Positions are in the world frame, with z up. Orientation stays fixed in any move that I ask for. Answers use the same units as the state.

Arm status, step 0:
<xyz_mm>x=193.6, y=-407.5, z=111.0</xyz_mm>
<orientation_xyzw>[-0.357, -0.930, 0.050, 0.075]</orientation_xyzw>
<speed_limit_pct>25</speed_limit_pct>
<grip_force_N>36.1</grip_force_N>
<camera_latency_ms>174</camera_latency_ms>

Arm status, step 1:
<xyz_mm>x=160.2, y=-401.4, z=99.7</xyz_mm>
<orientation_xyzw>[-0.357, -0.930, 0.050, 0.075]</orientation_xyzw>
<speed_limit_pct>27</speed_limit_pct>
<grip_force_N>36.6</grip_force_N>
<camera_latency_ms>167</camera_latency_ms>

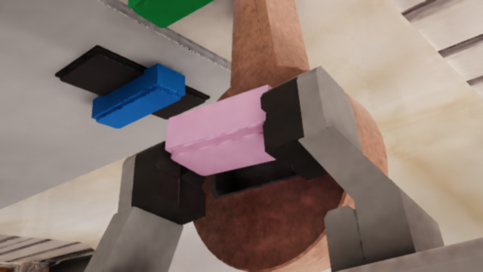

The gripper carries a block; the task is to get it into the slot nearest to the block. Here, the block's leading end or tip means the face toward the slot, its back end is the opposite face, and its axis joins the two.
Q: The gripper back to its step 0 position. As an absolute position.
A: x=193.6, y=-407.5, z=111.0
